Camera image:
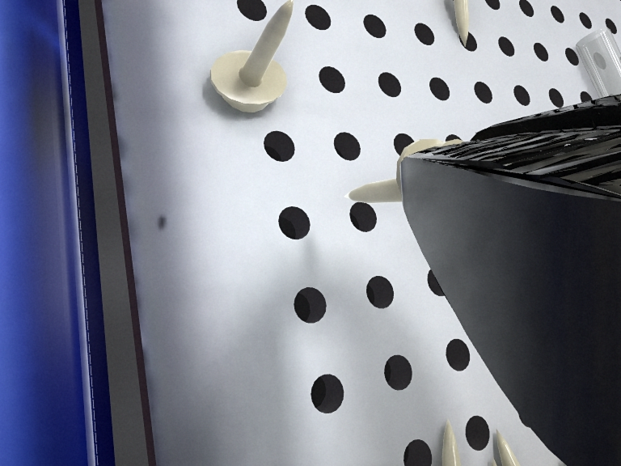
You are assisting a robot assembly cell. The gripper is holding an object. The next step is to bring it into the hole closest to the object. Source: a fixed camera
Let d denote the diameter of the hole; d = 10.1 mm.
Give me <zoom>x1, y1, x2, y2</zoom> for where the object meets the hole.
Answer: <zoom>250, 80, 470, 300</zoom>
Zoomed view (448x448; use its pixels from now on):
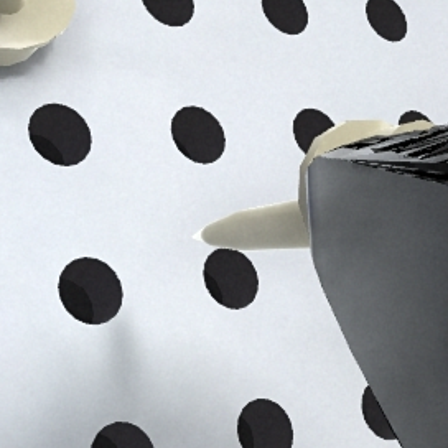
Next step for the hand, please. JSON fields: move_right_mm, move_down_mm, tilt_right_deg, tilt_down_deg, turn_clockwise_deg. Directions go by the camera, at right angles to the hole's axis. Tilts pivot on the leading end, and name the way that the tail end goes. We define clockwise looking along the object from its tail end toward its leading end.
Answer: {"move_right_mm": -6.9, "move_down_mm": 3.4, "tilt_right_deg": -8, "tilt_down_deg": -14, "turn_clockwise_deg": 0}
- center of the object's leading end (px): [191, 237]
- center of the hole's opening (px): [91, 290]
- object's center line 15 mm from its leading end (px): [266, 228]
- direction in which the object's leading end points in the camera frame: [-0.53, 0.00, 0.85]
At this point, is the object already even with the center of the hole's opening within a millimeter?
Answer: no
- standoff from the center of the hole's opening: 17 mm
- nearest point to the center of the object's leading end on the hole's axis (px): [144, 253]
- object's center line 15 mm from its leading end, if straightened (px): [253, 195]
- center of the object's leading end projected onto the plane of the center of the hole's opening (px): [134, 274]
